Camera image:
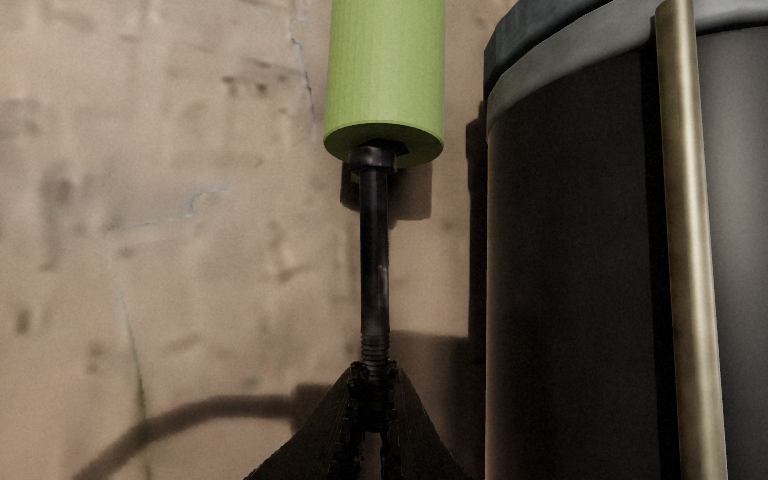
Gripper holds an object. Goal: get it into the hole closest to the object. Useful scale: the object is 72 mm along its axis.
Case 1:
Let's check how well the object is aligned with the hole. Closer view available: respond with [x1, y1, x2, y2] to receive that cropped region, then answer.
[290, 100, 530, 340]
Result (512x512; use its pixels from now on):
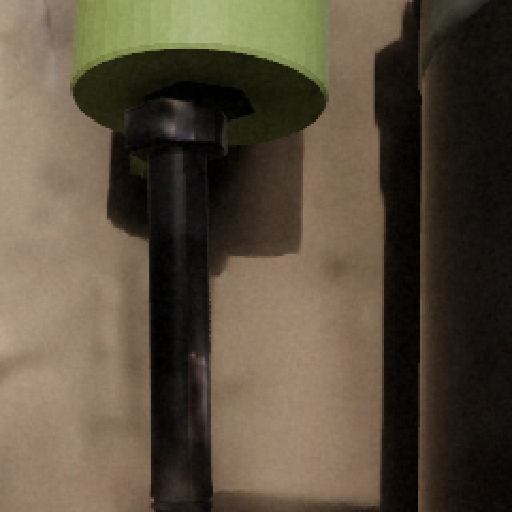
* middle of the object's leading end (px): (176, 111)
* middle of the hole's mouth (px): (199, 105)
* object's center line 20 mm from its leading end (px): (178, 269)
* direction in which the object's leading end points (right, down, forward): [-0.02, -1.00, 0.06]
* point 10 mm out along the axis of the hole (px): (195, 182)
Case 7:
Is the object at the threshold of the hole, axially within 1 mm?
yes
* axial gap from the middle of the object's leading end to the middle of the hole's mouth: 1.0 mm
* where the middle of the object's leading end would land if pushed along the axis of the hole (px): (176, 103)
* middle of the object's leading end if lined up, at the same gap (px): (198, 112)
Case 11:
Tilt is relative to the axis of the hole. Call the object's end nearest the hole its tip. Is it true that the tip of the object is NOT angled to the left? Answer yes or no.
no
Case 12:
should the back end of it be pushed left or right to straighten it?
left
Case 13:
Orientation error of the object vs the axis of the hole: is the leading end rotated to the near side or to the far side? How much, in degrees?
5 deg to the near side
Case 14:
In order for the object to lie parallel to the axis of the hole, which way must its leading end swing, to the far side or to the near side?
far side
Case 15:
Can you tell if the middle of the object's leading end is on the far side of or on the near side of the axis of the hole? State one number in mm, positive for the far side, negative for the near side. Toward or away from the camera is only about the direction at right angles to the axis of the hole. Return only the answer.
-0.1
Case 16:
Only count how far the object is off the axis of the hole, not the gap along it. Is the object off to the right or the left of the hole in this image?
The left
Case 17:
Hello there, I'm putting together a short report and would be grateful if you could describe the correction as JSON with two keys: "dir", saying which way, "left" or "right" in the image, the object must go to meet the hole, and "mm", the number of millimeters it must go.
{"dir": "right", "mm": 2.8}
